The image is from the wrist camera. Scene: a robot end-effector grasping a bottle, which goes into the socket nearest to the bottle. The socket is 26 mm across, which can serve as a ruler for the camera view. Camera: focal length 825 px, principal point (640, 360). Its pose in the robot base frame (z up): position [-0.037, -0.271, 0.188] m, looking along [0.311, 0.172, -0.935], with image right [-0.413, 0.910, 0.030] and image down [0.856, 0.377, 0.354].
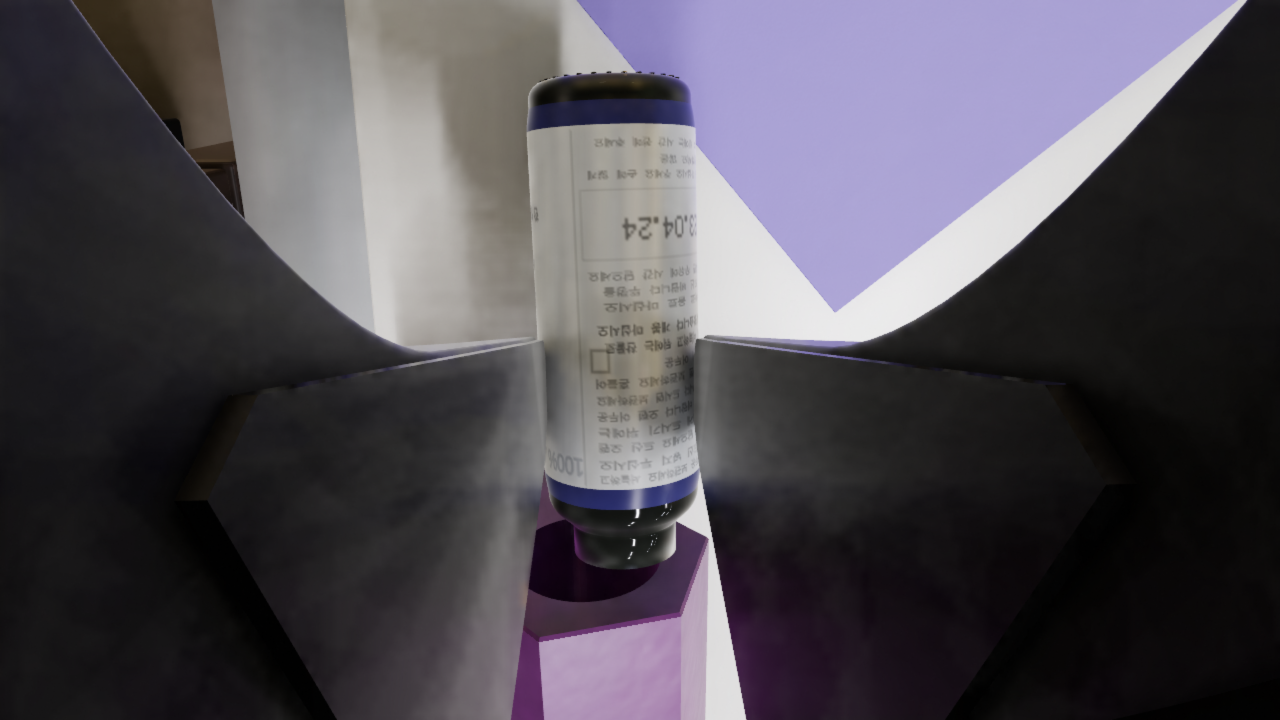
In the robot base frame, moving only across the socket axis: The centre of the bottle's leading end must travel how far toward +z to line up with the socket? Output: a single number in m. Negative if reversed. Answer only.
-0.0123
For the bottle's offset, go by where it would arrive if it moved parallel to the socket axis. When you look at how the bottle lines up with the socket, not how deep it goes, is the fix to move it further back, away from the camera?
Yes
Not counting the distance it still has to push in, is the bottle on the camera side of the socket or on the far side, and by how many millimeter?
On the camera side, 12.5 mm.
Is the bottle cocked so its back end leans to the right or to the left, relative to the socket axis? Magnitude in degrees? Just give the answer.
0°
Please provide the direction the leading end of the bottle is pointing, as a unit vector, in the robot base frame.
[0.89, 0.43, 0.17]
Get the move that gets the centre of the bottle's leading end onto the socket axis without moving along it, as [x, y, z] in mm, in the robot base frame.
[2.9, -6.1, -12.3]
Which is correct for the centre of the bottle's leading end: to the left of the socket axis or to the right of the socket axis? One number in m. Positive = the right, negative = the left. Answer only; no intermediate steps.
0.0064
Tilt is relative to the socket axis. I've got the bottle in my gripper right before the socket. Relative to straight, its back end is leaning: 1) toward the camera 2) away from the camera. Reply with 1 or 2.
2
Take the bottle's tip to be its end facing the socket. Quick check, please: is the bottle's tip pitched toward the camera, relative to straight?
Yes
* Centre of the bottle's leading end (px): (625, 547)
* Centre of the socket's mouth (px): (587, 555)
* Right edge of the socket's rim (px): (660, 552)
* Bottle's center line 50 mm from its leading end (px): (614, 227)
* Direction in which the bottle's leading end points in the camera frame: [0.03, 0.98, 0.19]
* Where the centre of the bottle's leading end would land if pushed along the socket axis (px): (626, 598)
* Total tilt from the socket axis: 10°
